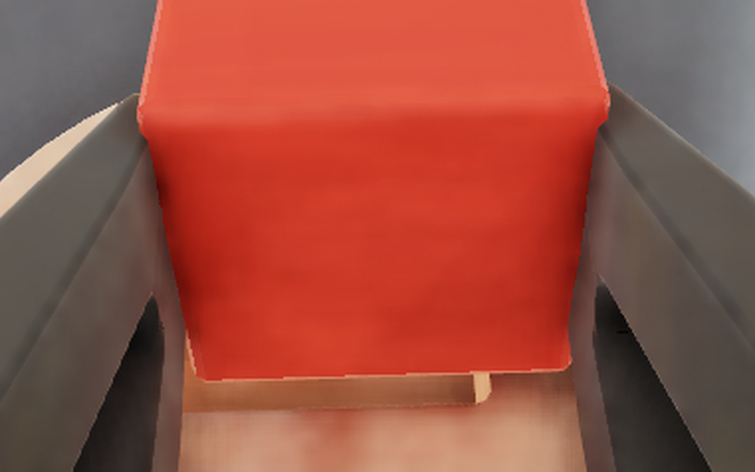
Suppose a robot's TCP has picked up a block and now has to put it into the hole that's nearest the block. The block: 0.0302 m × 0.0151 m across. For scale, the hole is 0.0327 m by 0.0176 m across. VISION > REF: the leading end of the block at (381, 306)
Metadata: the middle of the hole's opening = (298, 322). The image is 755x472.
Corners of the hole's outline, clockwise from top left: (129, 250), (475, 238), (492, 403), (100, 415)
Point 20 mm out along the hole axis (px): (278, 167)
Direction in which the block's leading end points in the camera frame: [0.03, 0.75, 0.66]
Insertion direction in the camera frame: [0.04, 0.74, 0.67]
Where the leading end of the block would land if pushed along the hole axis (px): (383, 343)

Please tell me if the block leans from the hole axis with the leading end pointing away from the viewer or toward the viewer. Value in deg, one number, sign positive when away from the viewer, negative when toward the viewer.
-1

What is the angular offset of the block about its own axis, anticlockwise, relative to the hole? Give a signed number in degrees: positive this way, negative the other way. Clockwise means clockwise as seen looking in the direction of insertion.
0

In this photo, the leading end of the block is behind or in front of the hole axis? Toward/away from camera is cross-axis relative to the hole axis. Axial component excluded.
In front

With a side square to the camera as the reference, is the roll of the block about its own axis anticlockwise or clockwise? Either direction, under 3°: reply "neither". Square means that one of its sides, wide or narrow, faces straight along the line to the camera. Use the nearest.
neither
